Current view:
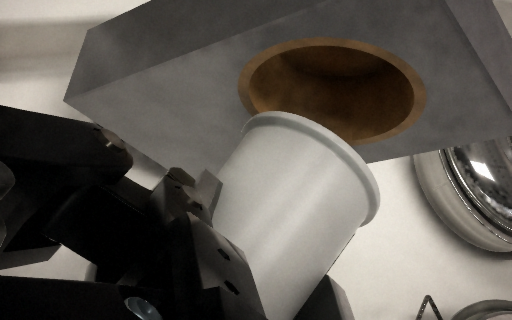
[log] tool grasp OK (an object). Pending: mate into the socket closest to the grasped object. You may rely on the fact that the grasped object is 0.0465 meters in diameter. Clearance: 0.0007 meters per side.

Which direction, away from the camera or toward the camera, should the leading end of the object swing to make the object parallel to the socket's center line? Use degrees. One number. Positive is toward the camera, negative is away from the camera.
7

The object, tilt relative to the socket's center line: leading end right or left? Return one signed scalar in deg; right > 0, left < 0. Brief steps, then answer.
Leading end at (309, 169)
30 mm back along its center line: (254, 246)
If it were straight, that would be at (298, 266)
The difference has a component of 45.6 px left
At about 3.65 px/mm, that's 45.6 / 3.65 = 12.5 mm
Its back end leans asin(12.5 / 30) = 25° that way, so its leading end points right
Answer: 25

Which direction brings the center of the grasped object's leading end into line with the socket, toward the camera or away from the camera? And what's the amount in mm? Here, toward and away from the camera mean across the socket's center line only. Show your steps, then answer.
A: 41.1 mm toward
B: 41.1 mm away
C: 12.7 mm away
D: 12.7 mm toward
Leading end at (309, 169), socket at (329, 98)
Gap along the axis ≈ 17.3 mm
Pushed straight in, it lands at (315, 120)
Its miss has a component of 23.4 px away from the camera
Scale that way ≈ 1.84 px/mm
Offset = 23.4 / 1.84 = 12.7 mm
Answer: D
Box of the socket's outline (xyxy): [249, 45, 414, 140]
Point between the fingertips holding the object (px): (247, 253)
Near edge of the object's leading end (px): (318, 122)
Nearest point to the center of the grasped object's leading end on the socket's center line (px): (324, 150)
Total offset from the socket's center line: 13.2 mm
